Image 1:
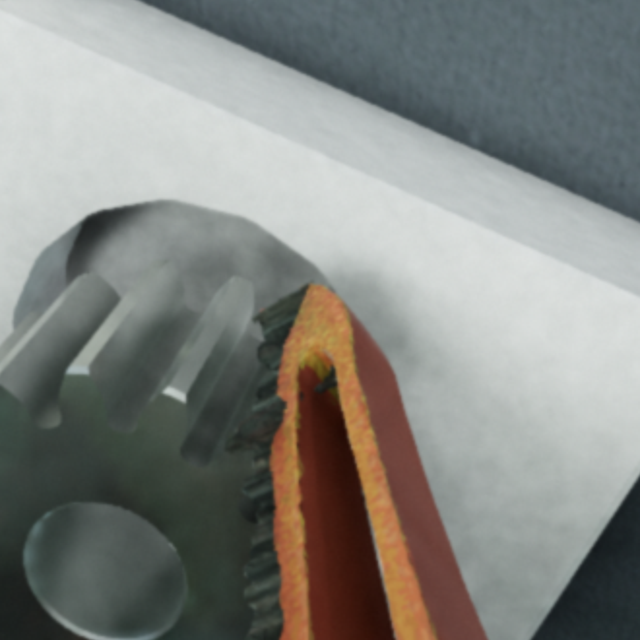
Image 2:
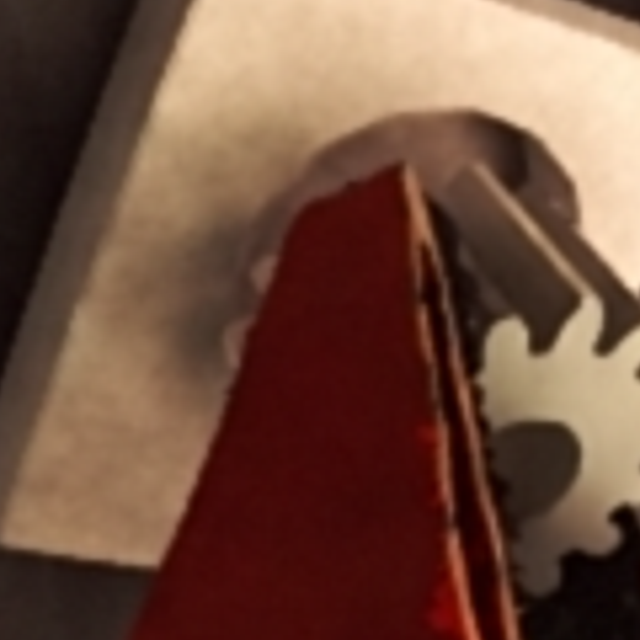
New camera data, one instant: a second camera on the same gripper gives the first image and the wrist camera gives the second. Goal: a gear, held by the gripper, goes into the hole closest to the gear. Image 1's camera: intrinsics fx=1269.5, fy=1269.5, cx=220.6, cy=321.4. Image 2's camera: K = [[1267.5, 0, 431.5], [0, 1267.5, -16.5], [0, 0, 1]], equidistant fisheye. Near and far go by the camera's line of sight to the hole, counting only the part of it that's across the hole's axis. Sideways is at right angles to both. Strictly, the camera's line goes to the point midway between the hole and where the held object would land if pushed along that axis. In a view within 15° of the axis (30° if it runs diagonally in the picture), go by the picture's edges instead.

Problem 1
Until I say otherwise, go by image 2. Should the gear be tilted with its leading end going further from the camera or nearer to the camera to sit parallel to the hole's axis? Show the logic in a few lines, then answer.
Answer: If it were straight, the gear would be seen about 40° from end-on
It's seen about 44° from end-on
Its tail end leans 44 - 40 = 4° further from the camera, so its leading end points nearer to the camera
Answer: Further
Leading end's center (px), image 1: [179, 438]
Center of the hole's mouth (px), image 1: [186, 379]
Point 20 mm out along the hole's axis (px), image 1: [121, 474]
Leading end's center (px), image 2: [408, 328]
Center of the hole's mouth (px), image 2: [414, 279]
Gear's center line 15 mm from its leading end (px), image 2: [463, 414]
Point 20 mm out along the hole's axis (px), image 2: [483, 379]
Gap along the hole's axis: 7.1 mm
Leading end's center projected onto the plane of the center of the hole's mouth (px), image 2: [386, 294]
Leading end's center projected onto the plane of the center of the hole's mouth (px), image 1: [199, 406]
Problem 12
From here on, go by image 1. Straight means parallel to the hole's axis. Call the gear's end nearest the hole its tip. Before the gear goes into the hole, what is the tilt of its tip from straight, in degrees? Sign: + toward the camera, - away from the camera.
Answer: -3°
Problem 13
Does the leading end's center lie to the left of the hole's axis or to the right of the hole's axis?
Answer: Right
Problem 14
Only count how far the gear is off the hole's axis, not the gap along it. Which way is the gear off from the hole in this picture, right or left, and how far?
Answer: Right, 3.0 mm
